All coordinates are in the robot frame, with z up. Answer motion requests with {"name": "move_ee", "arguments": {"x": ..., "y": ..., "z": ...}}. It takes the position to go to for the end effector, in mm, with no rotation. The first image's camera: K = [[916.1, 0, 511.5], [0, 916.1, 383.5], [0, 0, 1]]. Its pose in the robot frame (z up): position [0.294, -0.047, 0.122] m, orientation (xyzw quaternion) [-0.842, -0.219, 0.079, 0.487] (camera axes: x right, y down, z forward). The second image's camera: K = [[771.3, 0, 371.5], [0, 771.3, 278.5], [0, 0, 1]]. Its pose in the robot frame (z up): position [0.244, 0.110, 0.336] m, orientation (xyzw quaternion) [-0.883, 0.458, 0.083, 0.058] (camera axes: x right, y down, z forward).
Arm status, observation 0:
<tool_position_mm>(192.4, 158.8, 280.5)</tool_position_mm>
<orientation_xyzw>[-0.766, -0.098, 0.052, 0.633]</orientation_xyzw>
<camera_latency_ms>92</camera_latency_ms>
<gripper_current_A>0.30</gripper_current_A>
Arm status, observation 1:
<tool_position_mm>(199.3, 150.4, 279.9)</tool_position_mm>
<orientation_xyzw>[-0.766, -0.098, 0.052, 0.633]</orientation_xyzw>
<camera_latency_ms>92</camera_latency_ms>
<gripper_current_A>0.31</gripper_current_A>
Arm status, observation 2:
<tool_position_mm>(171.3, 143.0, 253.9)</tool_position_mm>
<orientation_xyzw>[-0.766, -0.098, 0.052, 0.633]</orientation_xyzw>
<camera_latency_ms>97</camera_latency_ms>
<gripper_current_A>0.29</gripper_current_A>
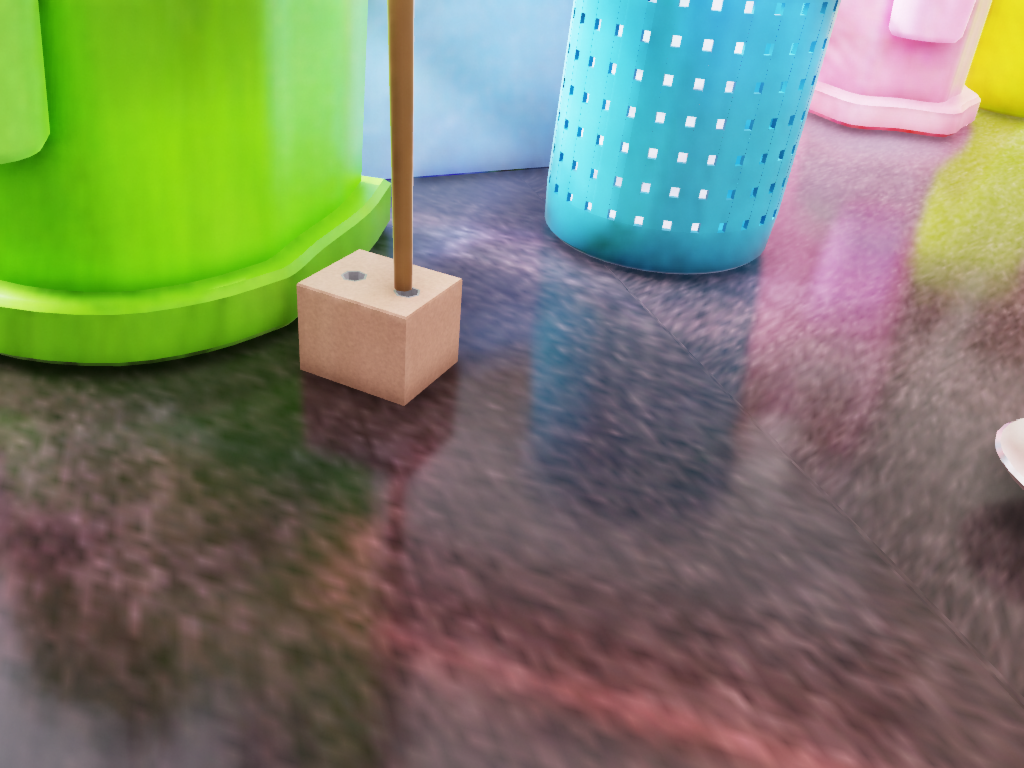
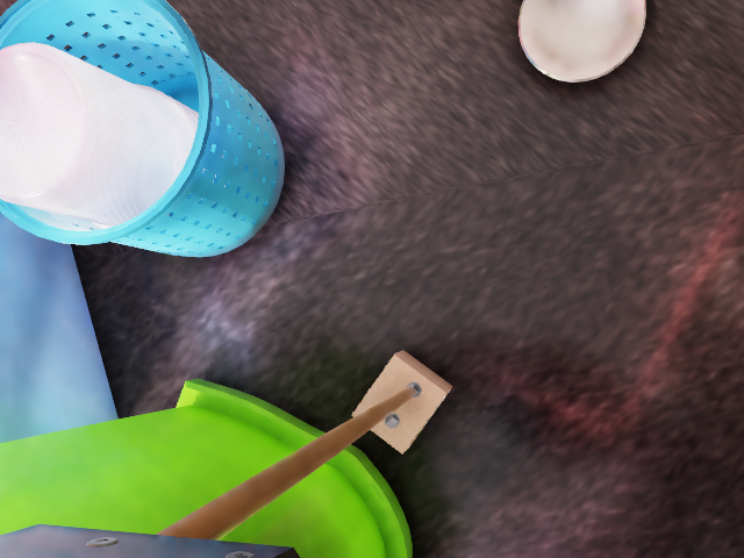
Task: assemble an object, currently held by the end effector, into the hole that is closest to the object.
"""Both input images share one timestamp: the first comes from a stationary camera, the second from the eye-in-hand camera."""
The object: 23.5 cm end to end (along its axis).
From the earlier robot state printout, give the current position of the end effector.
(171.3, 143.0, 253.9)
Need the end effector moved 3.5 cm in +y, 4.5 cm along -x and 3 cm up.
{"name": "move_ee", "arguments": {"x": 126.3, "y": 178.0, "z": 283.9}}
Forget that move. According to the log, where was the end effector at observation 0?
(192.4, 158.8, 280.5)
